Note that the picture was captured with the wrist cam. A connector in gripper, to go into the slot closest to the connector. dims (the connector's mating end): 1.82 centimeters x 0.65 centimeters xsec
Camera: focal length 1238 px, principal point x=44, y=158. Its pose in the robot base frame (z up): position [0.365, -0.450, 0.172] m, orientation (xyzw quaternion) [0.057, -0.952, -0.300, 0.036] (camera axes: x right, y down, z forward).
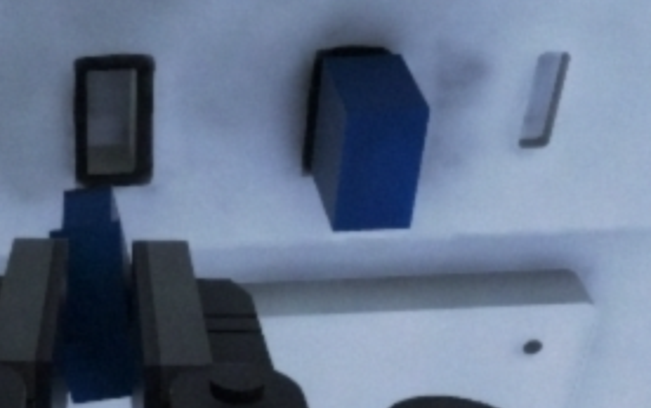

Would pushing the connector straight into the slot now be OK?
Not yet. Swing the connector's back end 4° right, pivoting on its leading end. Roll it 11° clockwise, as seen from its back end. Shift the connector 4 mm right and 3 mm toward the camera. Then push it straight in.
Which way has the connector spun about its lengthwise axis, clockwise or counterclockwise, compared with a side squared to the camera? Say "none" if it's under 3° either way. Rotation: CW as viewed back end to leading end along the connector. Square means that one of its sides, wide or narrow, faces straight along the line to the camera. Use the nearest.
Counterclockwise
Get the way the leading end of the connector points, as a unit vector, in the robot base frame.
[-0.08, 0.01, -1.00]
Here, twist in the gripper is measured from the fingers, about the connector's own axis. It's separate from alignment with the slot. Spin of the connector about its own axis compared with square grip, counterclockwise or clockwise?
Counterclockwise
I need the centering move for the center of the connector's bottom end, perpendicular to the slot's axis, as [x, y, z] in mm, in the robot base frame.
[-2.8, -3.4, 0.0]
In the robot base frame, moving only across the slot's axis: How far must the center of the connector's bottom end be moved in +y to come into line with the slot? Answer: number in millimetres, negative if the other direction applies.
-3
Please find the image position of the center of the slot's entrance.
x=111, y=124
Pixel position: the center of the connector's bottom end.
x=101, y=240
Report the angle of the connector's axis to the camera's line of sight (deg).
38
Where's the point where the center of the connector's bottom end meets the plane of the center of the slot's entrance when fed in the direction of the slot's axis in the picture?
x=89, y=141
